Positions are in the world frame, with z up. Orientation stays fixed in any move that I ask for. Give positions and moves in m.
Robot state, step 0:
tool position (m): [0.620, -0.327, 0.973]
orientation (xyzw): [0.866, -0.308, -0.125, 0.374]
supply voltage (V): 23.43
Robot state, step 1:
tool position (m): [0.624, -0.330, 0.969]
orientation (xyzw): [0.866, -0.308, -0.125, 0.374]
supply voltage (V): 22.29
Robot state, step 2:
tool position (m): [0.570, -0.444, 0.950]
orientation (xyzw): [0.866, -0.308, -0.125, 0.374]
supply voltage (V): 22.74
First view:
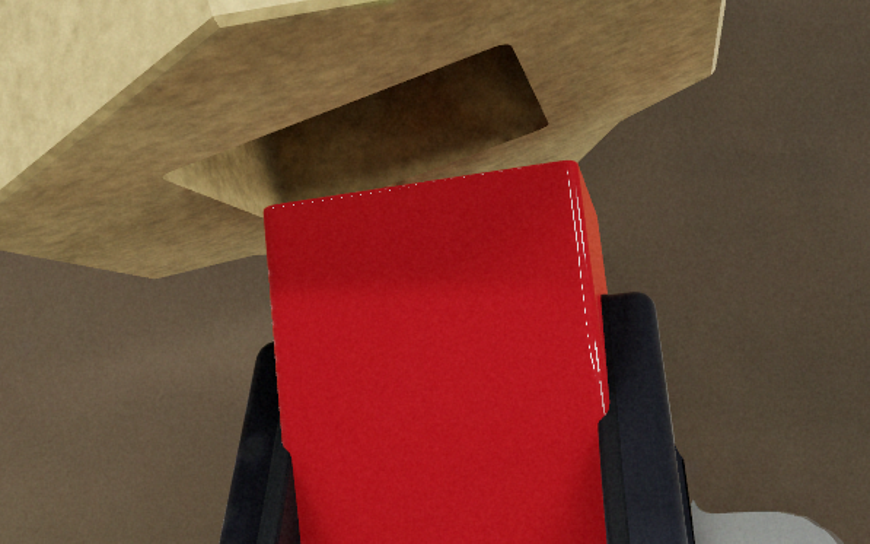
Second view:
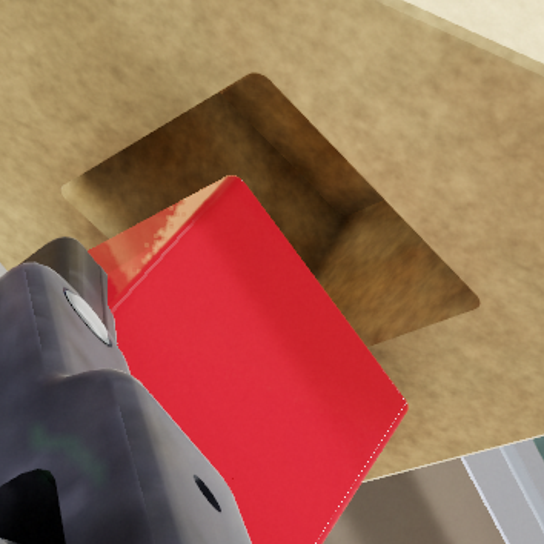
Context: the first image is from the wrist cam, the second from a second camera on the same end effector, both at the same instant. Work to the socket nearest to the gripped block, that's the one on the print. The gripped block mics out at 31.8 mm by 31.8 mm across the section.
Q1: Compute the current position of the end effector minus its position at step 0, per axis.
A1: [-0.050, -0.117, -0.023]
